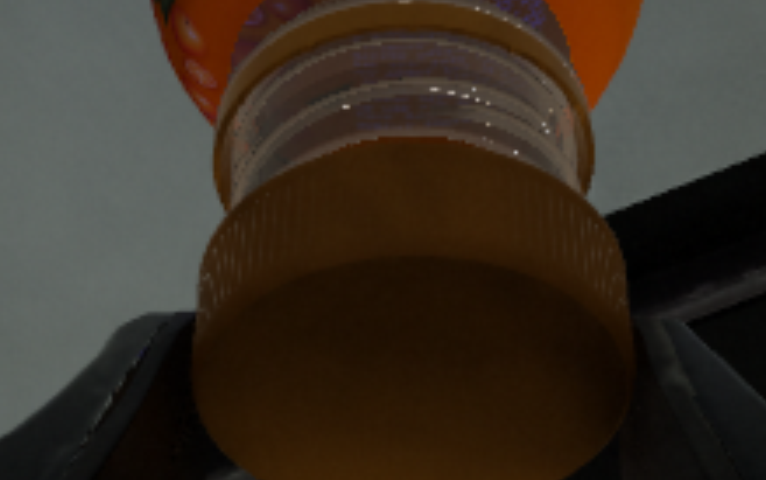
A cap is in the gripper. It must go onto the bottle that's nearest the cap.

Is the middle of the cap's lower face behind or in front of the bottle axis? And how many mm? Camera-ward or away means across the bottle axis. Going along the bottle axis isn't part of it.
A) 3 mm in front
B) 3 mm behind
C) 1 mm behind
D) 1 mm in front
A
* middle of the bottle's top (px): x=407, y=249
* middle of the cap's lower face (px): x=412, y=294
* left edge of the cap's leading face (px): x=199, y=299
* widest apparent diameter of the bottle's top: 337 px
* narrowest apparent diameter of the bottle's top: 226 px
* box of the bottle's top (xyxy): [238, 128, 576, 354]
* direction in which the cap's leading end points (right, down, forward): [-0.02, -0.65, 0.76]
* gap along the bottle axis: 8 mm
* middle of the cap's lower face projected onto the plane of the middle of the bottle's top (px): x=410, y=228
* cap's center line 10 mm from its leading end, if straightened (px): x=416, y=382
